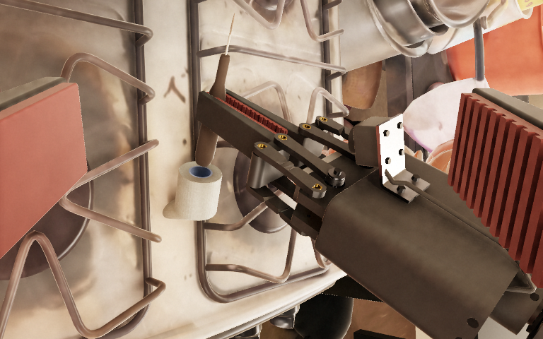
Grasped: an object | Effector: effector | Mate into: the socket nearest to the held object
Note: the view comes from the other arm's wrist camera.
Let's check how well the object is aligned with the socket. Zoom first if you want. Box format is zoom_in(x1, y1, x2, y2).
zoom_in(140, 90, 240, 190)
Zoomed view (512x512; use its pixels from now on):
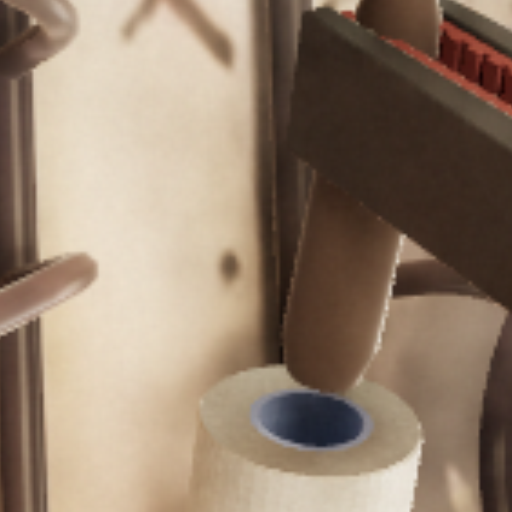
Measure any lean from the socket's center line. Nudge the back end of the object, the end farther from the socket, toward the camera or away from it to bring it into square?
Away from it
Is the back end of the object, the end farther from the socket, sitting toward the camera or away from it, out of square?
Toward the camera
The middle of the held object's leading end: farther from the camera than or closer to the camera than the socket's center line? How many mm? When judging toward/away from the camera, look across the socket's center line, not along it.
Closer, 2.5 mm
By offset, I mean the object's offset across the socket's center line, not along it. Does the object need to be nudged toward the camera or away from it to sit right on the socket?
Away from it
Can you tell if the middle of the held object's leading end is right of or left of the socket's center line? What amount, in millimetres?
Right, 0.7 mm
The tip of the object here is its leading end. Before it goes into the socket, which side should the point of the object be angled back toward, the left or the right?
It should be angled back toward the right.
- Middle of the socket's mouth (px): [311, 419]
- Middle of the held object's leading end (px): [322, 373]
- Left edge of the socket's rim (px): [258, 412]
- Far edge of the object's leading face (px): [325, 351]
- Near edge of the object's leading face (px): [318, 397]
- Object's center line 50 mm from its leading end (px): [380, 103]
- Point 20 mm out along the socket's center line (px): [326, 309]
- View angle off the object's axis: 54°
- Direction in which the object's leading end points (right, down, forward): [-0.25, 0.78, 0.57]
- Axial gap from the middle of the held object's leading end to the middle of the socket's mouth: 9.9 mm
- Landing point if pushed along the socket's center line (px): [315, 427]
